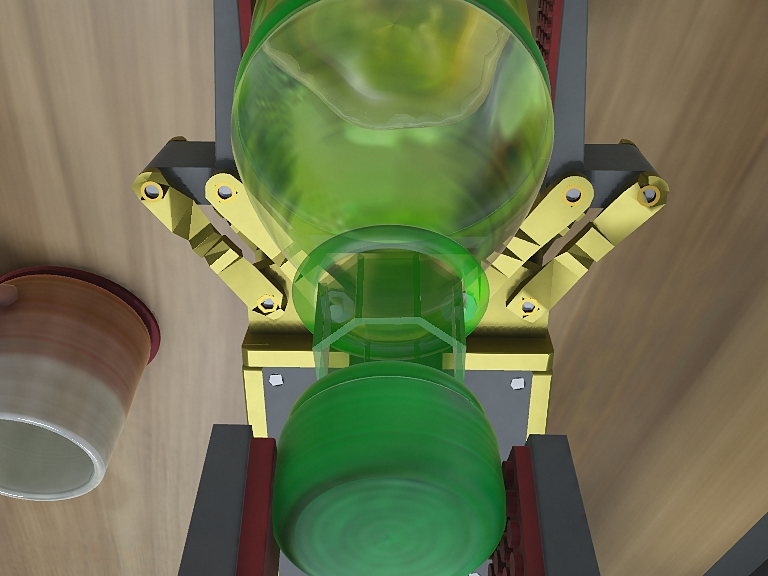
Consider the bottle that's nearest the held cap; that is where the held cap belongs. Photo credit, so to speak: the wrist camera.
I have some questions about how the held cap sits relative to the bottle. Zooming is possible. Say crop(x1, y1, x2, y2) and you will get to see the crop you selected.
crop(140, 106, 610, 576)
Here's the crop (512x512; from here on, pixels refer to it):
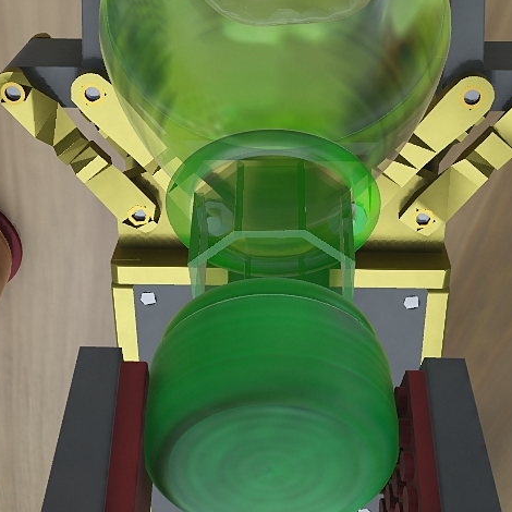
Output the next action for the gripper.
Tilt the held cap's back end 10° away from the viewer, pivoting on its leading end. Shift the held cap 2 mm away from the viewer. Then slide it straight on.
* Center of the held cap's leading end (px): (269, 357)
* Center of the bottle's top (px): (272, 284)
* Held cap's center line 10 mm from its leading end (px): (270, 420)
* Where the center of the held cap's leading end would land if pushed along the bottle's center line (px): (270, 274)
